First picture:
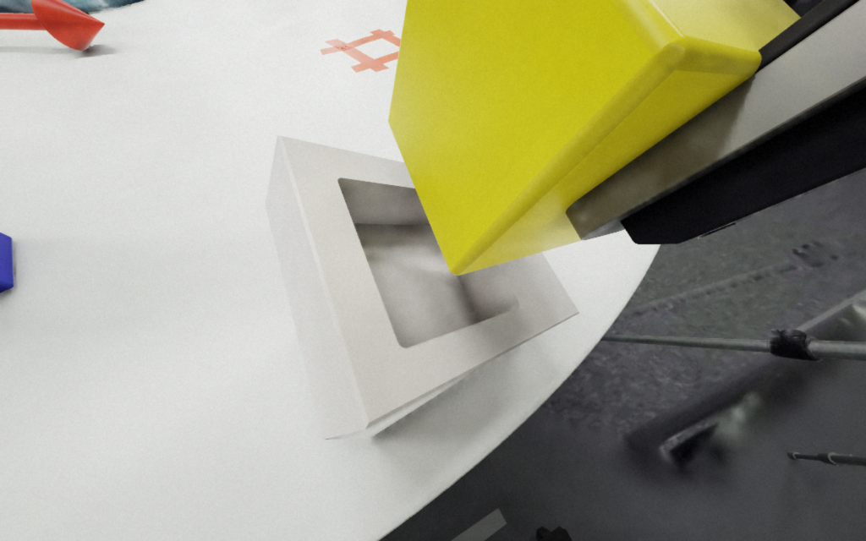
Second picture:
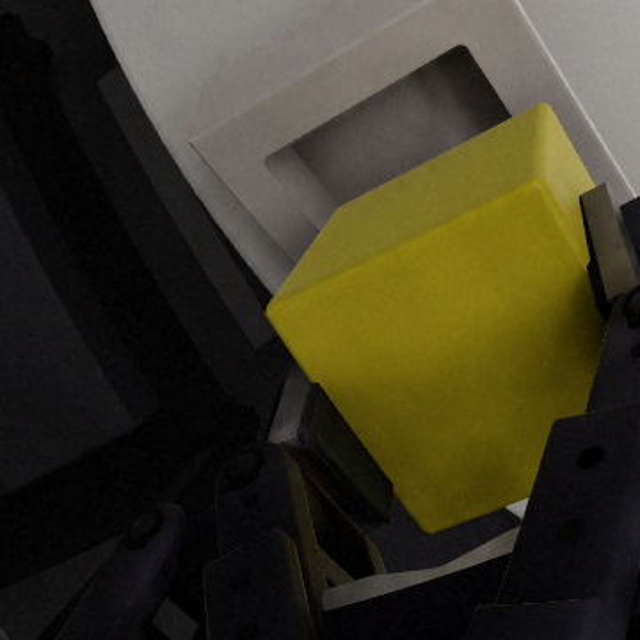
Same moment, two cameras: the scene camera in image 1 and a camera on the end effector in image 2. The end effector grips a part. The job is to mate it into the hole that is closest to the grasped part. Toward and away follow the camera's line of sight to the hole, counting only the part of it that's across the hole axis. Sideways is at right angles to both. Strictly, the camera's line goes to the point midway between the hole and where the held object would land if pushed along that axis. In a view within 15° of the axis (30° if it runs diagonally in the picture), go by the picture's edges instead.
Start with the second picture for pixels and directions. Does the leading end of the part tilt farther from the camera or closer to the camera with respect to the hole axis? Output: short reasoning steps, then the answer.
Leading end at x=498, y=259
30 mm back along its center line: x=488, y=325
If it were straight, that would be at x=529, y=360
The difference has a component of 36.2 px closer to the camera
At about 4.0 px/mm, that's 36.2 / 4.0 = 9.0 mm
Its rear end leans asin(9.0 / 30) = 17° that way, so its leading end points farther from the camera
=> Farther
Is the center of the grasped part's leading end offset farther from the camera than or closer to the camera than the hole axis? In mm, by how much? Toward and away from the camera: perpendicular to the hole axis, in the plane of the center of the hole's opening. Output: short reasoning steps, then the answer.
The second picture: leading end at x=498, y=259, hole at x=422, y=188
The first picture: leading end at x=493, y=182, hole at x=438, y=249
Let g be the gap along the axis, d the offset away from the second picture's camera, and s the offset to the right in the second picture
s ≈ 12.0 mm
In the second picture it looks 17.1 mm out along the axis: 0.56 g + 0.83 d - 0.05 s = 17.1
In the first picture it looks 25.2 mm out along the axis: 0.78 g + 0.41 d + 0.47 s = 25.2
Solving: g = 21.5 mm, d = 6.8 mm
=> Farther, 6.8 mm
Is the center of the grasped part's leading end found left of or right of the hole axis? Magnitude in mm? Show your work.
Leading end at x=498, y=259, hole at x=422, y=188
Gap along the axis ≈ 21.4 mm
Pushed straight in, it lands at x=481, y=201
Its miss has a component of 54.4 px right
Scale that way ≈ 4.53 px/mm
Offset = 54.4 / 4.53 = 12.0 mm
=> Right, 12.0 mm
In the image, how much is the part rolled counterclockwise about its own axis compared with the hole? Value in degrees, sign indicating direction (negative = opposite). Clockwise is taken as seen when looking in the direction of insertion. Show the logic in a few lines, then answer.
Across its leading end, its midline runs from x=395, y=308 to x=607, y=204
Matched to the hole, that would run from x=396, y=309 to x=606, y=202
So it's rolled about 1° clockwise
=> -1
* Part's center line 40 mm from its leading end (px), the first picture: x=612, y=16
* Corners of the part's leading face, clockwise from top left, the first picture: x=385, y=121, x=521, y=118, x=592, y=238, x=450, y=279
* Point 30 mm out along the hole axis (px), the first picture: x=509, y=178
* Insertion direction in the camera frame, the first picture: [-0.54, 0.50, 0.68]
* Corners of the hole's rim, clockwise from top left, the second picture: x=259, y=160, x=463, y=41, x=574, y=209, x=389, y=310
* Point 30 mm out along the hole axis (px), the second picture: x=439, y=273
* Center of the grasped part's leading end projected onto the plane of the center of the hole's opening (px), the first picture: x=450, y=226
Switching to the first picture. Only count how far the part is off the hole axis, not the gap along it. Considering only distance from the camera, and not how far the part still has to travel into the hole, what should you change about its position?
Move it closer to the camera
